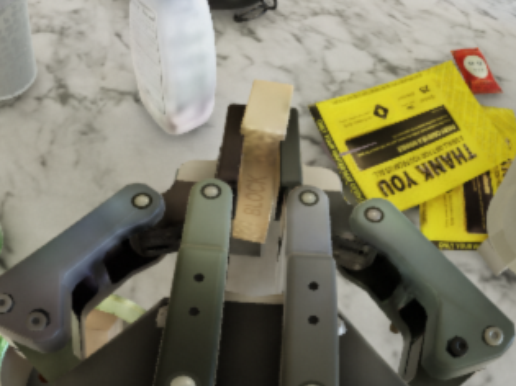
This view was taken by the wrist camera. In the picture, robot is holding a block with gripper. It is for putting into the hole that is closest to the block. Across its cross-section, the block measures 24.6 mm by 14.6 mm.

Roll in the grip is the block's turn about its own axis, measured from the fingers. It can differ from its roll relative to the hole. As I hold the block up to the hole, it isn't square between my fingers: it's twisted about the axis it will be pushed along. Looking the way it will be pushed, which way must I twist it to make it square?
Counterclockwise
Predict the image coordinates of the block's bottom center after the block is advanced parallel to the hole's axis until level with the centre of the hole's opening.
[250, 236]
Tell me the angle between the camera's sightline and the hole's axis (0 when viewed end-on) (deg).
30.5
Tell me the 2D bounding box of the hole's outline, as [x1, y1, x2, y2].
[221, 202, 267, 257]
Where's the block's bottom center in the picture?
[253, 218]
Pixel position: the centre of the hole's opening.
[245, 228]
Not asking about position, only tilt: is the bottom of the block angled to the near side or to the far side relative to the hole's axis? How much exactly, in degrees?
1.0° to the far side
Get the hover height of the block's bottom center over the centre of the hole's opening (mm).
17
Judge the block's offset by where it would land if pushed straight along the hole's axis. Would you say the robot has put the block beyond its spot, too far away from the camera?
No
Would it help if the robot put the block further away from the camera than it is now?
Yes
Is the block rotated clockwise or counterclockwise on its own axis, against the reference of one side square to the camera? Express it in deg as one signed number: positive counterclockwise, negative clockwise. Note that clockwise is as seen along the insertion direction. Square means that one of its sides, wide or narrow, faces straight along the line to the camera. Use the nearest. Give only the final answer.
-3.9
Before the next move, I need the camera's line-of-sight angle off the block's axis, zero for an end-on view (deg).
30.8
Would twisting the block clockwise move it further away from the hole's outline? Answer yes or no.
Yes
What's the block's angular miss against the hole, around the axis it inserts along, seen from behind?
6.8 degrees clockwise
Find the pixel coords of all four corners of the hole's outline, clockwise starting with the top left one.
[227, 202], [267, 205], [264, 257], [221, 253]
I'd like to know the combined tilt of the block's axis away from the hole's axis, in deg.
1.0
